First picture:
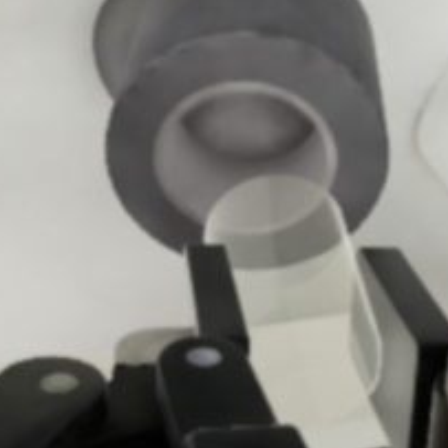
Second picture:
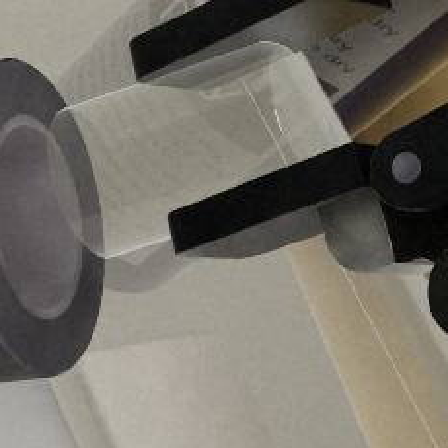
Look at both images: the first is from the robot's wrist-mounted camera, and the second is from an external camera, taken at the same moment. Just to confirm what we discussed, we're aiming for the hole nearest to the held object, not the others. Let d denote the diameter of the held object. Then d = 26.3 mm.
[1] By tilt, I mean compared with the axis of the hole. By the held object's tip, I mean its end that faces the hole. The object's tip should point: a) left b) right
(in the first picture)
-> b

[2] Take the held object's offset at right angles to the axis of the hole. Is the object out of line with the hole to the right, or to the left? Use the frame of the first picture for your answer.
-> right

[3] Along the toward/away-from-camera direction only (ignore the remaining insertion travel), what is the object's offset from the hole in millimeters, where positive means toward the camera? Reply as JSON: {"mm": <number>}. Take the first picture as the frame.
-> {"mm": -13.8}

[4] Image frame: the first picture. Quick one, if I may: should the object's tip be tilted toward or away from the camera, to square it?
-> Toward

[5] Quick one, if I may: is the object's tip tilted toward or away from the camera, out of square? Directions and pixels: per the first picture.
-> Away
